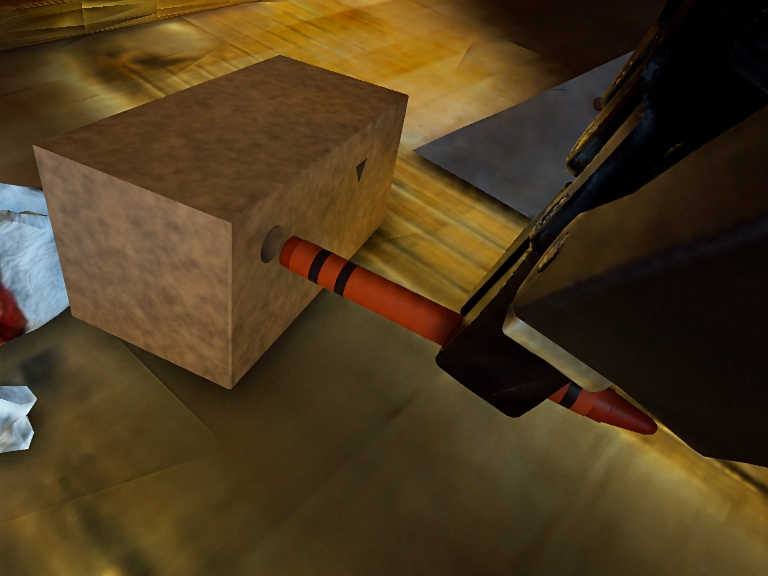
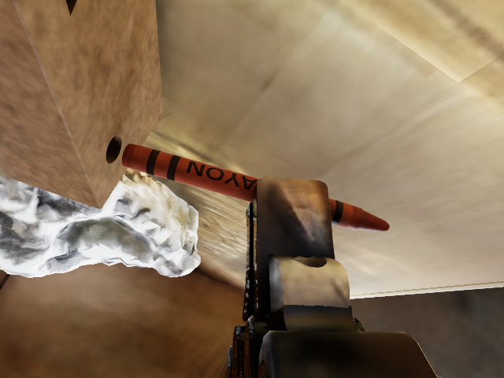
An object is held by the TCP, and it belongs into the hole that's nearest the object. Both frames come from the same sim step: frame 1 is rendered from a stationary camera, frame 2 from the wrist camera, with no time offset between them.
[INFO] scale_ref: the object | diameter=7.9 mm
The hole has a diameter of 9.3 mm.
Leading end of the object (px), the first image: (287, 250)
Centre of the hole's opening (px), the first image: (272, 244)
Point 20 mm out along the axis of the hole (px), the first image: (350, 275)
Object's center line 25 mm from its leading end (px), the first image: (384, 297)
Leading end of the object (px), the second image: (126, 154)
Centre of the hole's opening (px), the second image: (114, 149)
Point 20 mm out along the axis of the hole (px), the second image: (174, 169)
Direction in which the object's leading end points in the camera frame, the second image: [-0.96, -0.27, -0.04]
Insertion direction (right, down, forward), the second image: [-0.95, -0.32, 0.02]
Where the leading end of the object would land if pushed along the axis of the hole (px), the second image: (113, 150)
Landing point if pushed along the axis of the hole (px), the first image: (271, 243)
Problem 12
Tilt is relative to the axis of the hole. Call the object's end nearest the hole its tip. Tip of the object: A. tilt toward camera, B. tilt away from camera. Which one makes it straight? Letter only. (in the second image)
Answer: B
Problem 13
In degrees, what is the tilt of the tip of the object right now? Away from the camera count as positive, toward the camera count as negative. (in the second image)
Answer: -3°
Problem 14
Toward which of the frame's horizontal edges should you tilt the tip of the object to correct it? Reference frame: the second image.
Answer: Toward the top edge
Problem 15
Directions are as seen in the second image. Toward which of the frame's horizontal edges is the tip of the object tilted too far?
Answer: Toward the bottom edge
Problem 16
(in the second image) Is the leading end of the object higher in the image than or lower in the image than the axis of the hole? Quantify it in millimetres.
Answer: 0 mm
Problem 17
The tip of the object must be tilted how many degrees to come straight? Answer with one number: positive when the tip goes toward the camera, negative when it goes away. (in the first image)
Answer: -2°
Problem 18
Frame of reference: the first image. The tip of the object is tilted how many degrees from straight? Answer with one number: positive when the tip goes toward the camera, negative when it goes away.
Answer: +2°
